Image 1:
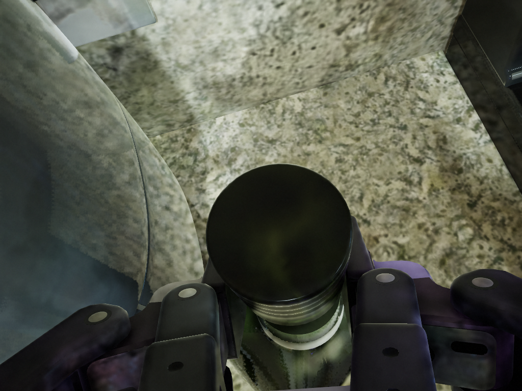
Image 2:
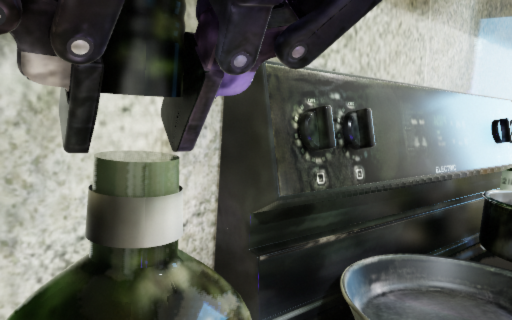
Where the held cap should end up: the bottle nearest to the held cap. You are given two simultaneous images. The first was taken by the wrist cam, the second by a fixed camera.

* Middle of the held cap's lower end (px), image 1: (289, 269)
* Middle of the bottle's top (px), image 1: (296, 290)
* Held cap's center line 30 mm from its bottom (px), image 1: (280, 239)
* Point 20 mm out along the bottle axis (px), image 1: (293, 275)
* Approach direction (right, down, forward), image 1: [0.11, 0.38, 0.92]
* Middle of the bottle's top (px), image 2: (137, 155)
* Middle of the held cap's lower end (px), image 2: (135, 93)
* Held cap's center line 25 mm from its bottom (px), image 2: (137, 14)
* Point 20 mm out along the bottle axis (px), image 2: (139, 94)
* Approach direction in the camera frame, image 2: [-0.07, 0.99, 0.14]
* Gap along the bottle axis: 20 mm
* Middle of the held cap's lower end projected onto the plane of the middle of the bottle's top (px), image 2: (133, 155)
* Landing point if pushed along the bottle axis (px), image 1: (293, 284)
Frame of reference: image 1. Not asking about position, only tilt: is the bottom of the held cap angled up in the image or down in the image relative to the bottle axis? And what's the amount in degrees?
Up, 1°
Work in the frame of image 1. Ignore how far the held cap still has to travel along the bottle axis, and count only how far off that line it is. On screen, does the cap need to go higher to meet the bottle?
No
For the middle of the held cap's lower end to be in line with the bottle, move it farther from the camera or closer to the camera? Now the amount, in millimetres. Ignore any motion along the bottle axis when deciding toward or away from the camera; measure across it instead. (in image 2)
Closer, 1 mm
